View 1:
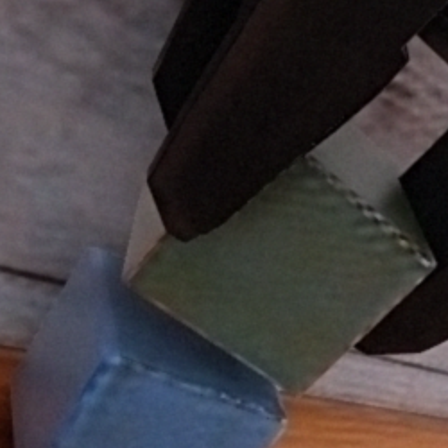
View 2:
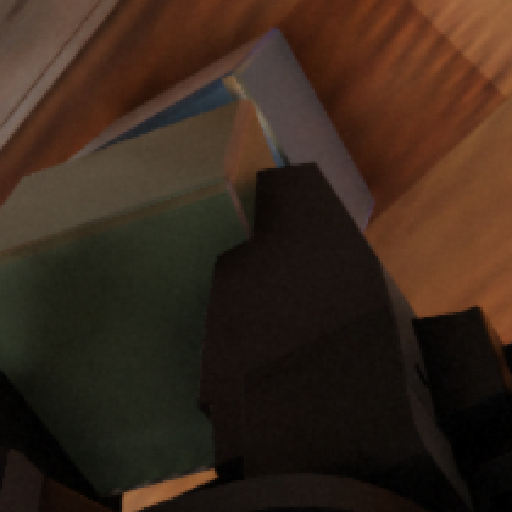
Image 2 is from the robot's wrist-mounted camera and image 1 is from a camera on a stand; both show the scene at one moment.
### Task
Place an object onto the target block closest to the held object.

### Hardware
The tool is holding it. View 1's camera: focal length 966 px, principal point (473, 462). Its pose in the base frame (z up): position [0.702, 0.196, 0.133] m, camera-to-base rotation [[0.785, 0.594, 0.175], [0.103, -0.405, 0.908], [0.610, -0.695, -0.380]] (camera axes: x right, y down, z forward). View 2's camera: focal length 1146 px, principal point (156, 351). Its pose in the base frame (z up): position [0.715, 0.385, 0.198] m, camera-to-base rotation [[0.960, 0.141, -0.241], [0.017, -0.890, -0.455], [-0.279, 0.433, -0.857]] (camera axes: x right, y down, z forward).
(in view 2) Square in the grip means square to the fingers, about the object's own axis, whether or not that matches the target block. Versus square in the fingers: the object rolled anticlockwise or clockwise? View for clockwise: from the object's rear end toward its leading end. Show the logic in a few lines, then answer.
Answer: Across its leading end, its midline runs from (67, 283) to (293, 210)
Square in the fingers, that would run from (78, 302) to (283, 188)
So it's rolled about 11° clockwise
Answer: Clockwise
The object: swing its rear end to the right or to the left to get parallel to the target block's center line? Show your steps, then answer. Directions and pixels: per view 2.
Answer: Leading end at (177, 247)
20 mm back along its center line: (154, 317)
If it were straight, that would be at (127, 314)
The difference has a component of 26.7 px to the right
At about 9.06 px/mm, that's 26.7 / 9.06 = 2.9 mm
Its rear end leans asin(2.9 / 20) = 8° that way, so its leading end points to the left
Answer: Left
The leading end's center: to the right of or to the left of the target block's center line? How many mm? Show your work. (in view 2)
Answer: Leading end at (177, 247), target block at (192, 227)
Gap along the axis ≈ 7.6 mm
Pushed straight on, it lands at (192, 226)
Its miss has a component of 0.1 px to the left
Scale that way ≈ 7.65 px/mm
Offset = 0.1 / 7.65 = 0.0 mm
Answer: 0.0 mm
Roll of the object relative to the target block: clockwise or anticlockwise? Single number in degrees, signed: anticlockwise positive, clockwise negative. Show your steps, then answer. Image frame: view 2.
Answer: Across its leading end, its midline runs from (67, 283) to (293, 210)
Matched to the target block, that would run from (78, 302) to (283, 189)
So it's rolled about 11° clockwise
Answer: -11
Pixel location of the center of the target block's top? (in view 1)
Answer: (191, 331)
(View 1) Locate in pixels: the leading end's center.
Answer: (217, 292)
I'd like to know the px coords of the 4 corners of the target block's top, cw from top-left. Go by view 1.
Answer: (88, 240), (255, 312), (294, 422), (108, 355)
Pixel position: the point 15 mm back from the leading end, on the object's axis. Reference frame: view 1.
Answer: (282, 224)
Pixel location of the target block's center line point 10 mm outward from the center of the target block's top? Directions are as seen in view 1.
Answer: (225, 280)
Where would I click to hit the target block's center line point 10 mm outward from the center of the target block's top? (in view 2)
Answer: (171, 256)
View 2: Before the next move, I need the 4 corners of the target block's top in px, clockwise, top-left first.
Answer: (41, 180), (231, 69), (351, 277), (159, 365)
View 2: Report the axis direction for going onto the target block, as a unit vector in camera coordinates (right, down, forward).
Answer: [0.28, -0.43, 0.86]
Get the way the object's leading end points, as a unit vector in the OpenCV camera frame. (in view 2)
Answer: [0.13, -0.45, 0.88]
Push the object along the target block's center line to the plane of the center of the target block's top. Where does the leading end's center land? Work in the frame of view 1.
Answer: (191, 330)
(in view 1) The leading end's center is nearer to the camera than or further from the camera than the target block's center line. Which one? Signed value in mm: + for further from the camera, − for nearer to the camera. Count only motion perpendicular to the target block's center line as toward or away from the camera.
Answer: 0.2
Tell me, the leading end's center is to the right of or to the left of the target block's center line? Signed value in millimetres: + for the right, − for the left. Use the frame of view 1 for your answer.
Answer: 0.0
